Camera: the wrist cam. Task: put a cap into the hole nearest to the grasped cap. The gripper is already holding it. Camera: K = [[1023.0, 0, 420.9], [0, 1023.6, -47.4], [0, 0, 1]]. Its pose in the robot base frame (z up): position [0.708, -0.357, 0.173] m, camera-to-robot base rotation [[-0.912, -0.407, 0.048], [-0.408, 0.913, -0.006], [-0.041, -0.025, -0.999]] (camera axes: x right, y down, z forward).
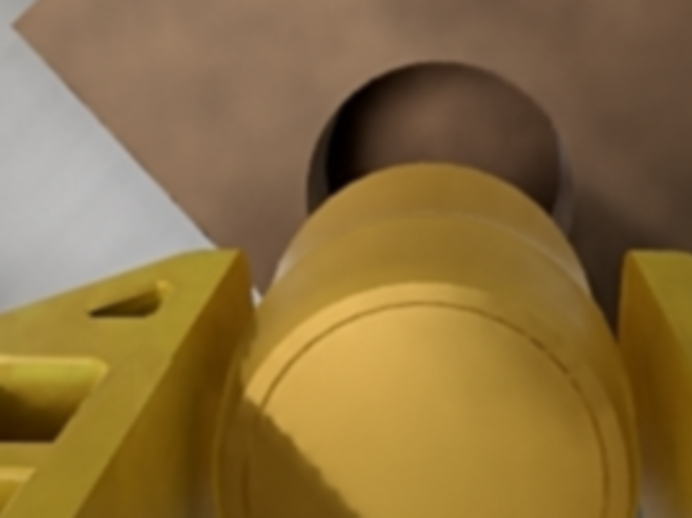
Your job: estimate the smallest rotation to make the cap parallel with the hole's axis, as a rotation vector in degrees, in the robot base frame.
[0, 2, 0]

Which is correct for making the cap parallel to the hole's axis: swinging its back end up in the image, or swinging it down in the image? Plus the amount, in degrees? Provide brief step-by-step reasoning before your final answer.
Leading end at (430, 321)
30 mm back along its center line: (425, 460)
If it were straight, that would be at (417, 453)
The difference has a component of 7.1 px down in the image
At about 13.24 px/mm, that's 7.1 / 13.24 = 0.5 mm
Its back end leans asin(0.5 / 30) = 1° that way, so its leading end points up in the image
=> 1 degree up

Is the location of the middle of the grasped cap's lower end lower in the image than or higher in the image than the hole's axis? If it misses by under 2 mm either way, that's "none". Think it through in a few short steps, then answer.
Leading end at (430, 321), hole at (439, 195)
Gap along the axis ≈ 33.5 mm
Pushed straight in, it lands at (438, 240)
Its miss has a component of 45.1 px down in the image
Scale that way ≈ 7.27 px/mm
Offset = 45.1 / 7.27 = 6.2 mm
=> Lower

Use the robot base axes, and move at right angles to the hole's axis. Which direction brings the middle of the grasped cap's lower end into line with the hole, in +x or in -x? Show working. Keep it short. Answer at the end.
Move right ≈ 0.2 mm, along [-0.91, -0.41, 0.00]
Move down in the image ≈ -6.2 mm, along [-0.41, 0.91, 0.00]
x: 0.2 × -0.91 + -6.2 × -0.41 = 2.4 mm
=> +x

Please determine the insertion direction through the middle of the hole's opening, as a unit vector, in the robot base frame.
[0.00, 0.00, -1.00]

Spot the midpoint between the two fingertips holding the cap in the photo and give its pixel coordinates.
(430, 293)

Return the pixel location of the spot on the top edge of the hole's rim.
(439, 61)

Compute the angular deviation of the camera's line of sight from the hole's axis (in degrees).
12

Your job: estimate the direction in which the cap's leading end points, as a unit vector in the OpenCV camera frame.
[0.02, 0.01, 1.00]
